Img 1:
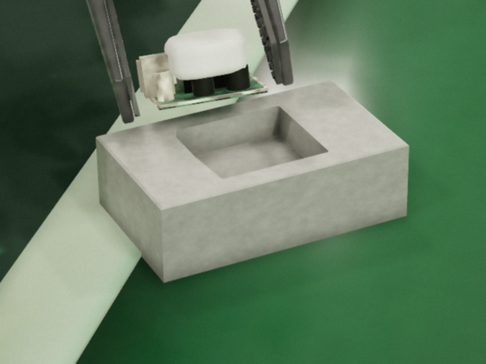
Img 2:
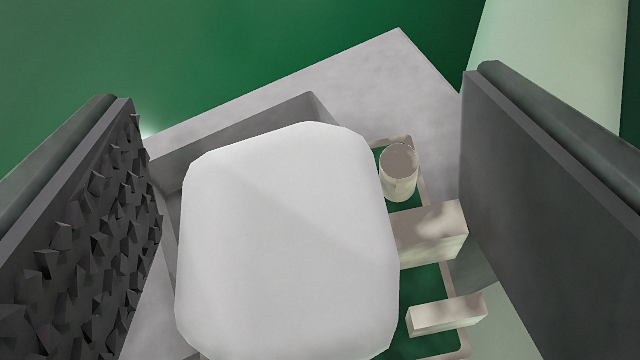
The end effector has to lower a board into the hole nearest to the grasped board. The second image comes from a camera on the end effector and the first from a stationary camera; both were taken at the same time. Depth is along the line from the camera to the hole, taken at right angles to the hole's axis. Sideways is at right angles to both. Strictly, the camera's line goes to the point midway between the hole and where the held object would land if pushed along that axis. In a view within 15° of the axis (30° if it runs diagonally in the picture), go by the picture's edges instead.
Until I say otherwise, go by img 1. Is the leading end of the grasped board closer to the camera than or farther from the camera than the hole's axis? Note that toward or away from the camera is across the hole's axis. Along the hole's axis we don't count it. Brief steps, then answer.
Img 1: bottom at (202, 92), hole at (249, 141)
Img 2: bottom at (320, 263), hole at (256, 185)
Let g be the gap along the axis, d the offset away from img 1's camera, and s the offset to the right in img 1
s ≈ -16.6 mm
In img 1 it looks 18.2 mm out along the axis: 0.87 g + 0.48 d + 0.01 s = 18.2
In img 2 it looks -16.4 mm out along the axis: 0.66 g - 0.67 d + 0.35 s = -16.4
Solving: g = 8.0 mm, d = 23.7 mm
Answer: Farther
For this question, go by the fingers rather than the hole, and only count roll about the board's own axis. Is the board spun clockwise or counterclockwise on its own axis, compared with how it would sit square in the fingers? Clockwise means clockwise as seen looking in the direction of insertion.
Counterclockwise
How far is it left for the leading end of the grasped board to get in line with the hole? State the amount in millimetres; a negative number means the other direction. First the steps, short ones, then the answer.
Bottom at (202, 92), hole at (249, 141)
Gap along the axis ≈ 7.9 mm
Pushed straight in, it lands at (203, 111)
Its miss has a component of 45.3 px left
Scale that way ≈ 2.73 px/mm
Offset = 45.3 / 2.73 = 16.6 mm
Answer: -16.6
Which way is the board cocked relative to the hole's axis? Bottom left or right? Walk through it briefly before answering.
Bottom at (202, 92)
20 mm back along its center line: (195, 39)
If it were straight, that would be at (201, 44)
The difference has a component of 6.1 px left
At about 2.74 px/mm, that's 6.1 / 2.74 = 2.2 mm
Its back end leans asin(2.2 / 20) = 6° that way, so its bottom points right
Answer: Right
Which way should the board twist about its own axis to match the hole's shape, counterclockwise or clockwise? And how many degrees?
Counterclockwise, 14 deg
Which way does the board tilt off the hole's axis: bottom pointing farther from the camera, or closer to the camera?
Closer
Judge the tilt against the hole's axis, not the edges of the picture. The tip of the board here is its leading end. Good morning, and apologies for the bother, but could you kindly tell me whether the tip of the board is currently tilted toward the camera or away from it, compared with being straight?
Toward
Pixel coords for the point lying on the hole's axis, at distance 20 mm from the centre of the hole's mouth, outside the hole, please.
(248, 92)
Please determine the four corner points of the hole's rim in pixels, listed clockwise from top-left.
(170, 131), (278, 105), (329, 151), (217, 180)
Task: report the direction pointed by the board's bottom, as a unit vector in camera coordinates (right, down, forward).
[0.13, 0.96, 0.24]
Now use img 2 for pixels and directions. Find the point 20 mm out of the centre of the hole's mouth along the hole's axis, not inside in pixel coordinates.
(223, 119)
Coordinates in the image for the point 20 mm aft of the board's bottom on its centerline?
(306, 230)
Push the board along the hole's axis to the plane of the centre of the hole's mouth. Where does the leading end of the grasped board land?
(330, 285)
